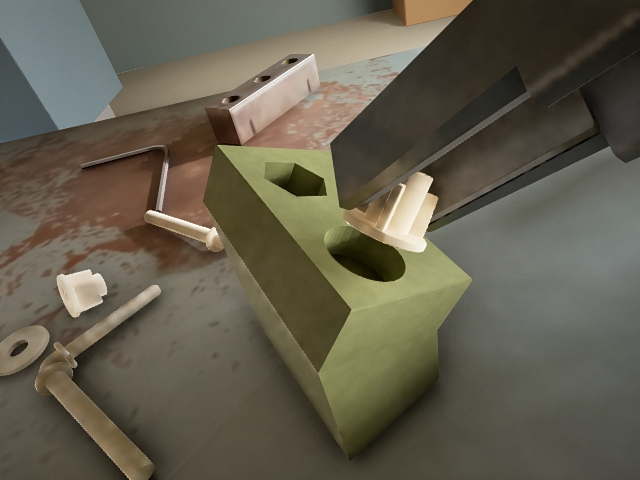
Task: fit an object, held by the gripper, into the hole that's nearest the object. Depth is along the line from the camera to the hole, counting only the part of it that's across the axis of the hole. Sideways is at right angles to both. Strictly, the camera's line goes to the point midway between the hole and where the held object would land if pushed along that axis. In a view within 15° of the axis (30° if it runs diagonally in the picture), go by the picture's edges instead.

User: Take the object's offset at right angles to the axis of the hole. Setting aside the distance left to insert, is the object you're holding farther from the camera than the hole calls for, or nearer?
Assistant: Nearer

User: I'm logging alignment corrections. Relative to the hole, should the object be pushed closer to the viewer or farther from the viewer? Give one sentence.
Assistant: It should be pushed farther from the viewer.

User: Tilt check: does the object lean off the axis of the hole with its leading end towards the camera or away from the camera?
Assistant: towards

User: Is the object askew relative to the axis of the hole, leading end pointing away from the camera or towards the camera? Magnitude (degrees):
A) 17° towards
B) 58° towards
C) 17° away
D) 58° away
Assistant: A
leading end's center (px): (382, 232)
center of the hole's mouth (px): (365, 251)
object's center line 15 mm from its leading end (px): (405, 181)
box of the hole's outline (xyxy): [324, 225, 405, 281]
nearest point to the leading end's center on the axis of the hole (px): (377, 227)
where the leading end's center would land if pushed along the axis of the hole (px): (369, 257)
